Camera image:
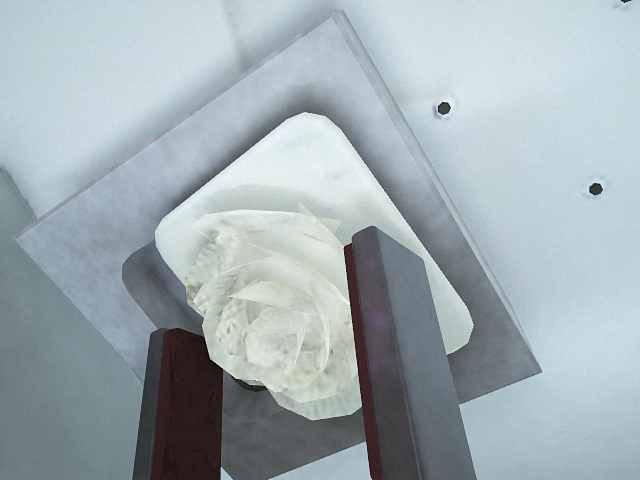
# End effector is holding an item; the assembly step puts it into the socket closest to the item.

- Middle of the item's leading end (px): (301, 278)
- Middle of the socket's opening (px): (259, 310)
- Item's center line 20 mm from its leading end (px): (269, 330)
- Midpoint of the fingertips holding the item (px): (273, 302)
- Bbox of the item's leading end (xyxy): [141, 95, 488, 402]
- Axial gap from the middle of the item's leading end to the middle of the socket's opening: 14 mm
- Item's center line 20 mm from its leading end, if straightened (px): (288, 324)
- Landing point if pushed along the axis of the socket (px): (308, 254)
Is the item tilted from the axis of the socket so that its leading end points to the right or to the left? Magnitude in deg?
Right, 10°
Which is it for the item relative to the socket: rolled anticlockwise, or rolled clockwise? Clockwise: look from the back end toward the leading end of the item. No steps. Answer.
Anticlockwise
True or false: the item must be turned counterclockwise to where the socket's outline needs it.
False
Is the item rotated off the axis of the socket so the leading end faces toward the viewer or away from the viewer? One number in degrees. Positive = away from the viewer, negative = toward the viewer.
-9
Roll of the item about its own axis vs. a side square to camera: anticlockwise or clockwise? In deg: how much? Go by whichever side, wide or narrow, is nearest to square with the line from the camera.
Clockwise, 25°
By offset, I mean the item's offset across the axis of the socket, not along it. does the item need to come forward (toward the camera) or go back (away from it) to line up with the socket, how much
back, 22 mm
